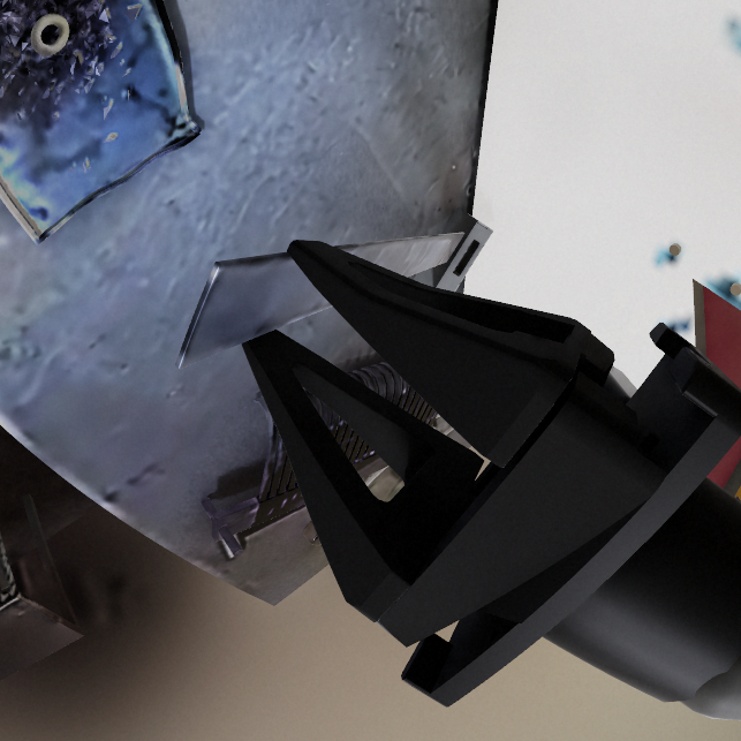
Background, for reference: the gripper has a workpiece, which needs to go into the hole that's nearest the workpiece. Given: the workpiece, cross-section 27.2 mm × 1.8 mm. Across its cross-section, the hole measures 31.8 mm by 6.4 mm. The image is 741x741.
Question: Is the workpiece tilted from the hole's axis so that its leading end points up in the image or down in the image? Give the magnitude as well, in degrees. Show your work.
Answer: Leading end at (455,247)
50 mm back along its center line: (441,250)
If it were straight, that would be at (446,251)
The difference has a component of 0.9 px up in the image
At about 1.47 px/mm, that's 0.9 / 1.47 = 0.6 mm
Its back end leans asin(0.6 / 50) = 1° that way, so its leading end points down in the image
=> down, 1 deg

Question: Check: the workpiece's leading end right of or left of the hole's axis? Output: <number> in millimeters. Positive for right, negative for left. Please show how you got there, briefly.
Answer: Leading end at (455,247), hole at (466,257)
Gap along the axis ≈ 4.8 mm
Pushed straight in, it lands at (455,246)
Its miss has a component of 10.4 px left
Scale that way ≈ 1.26 px/mm
Offset = 10.4 / 1.26 = 8.3 mm
=> -8.3

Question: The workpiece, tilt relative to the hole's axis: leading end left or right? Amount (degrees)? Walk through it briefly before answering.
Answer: Leading end at (455,247)
50 mm back along its center line: (441,250)
If it were straight, that would be at (446,251)
The difference has a component of 4.7 px left
At about 1.45 px/mm, that's 4.7 / 1.45 = 3.2 mm
Its back end leans asin(3.2 / 50) = 4° that way, so its leading end points right
=> right, 4 deg

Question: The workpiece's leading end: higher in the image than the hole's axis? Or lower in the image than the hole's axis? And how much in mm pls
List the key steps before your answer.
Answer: Leading end at (455,247), hole at (466,257)
Gap along the axis ≈ 4.8 mm
Pushed straight in, it lands at (455,246)
Its miss has a component of 11.1 px up in the image
Scale that way ≈ 1.26 px/mm
Offset = 11.1 / 1.26 = 8.8 mm
=> higher, 8.8 mm

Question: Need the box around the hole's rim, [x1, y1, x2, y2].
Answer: [452, 238, 480, 276]

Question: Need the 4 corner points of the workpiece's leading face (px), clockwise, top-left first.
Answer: (463,232), (464,233), (447,261), (445,260)
